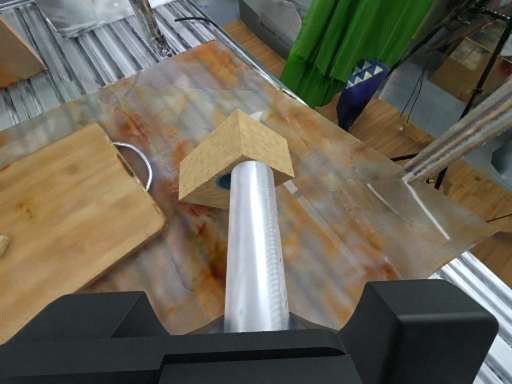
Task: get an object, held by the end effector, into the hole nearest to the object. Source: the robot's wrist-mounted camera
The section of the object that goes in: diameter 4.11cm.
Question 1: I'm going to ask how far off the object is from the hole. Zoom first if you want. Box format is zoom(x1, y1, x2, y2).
zoom(80, 60, 390, 370)
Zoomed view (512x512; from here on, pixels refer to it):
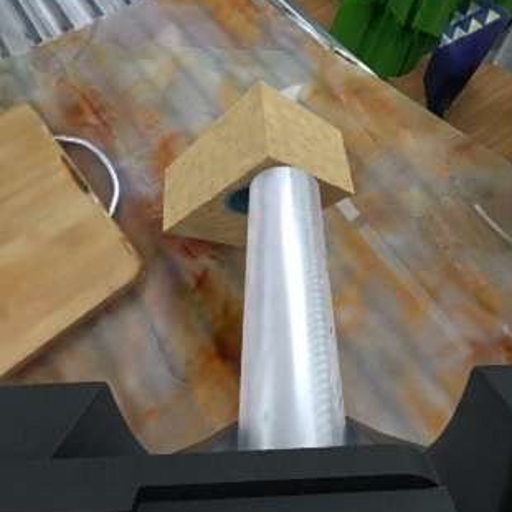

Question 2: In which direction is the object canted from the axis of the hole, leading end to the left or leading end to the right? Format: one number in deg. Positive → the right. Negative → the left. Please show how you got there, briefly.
Leading end at [284, 189]
50 mm back along its center line: [286, 264]
If it were straight, that would be at [294, 270]
The difference has a component of 7.7 px to the left
At about 1.9 px/mm, that's 7.7 / 1.9 = 4.1 mm
Its back end leans asin(4.1 / 50) = 5° that way, so its leading end points to the right
=> 5

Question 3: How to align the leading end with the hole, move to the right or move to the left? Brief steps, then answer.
Leading end at [284, 189], hole at [260, 200]
Gap along the axis ≈ 6.5 mm
Pushed straight in, it lands at [283, 180]
Its miss has a component of 24.7 px to the right
Scale that way ≈ 1.57 px/mm
Offset = 24.7 / 1.57 = 15.7 mm
=> left

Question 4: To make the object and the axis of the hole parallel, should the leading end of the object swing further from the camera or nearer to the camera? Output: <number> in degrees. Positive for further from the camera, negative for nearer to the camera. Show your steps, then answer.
If it were straight, the object would be seen about 61° from end-on
It's seen about 49° from end-on
Its back end leans 61 - 49 = 12° nearer to the camera, so its leading end points further from the camera
=> -12
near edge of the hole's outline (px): [257, 185]
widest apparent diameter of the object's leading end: 69 px
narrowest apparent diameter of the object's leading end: 45 px
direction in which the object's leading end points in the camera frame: [-0.04, -0.81, 0.58]
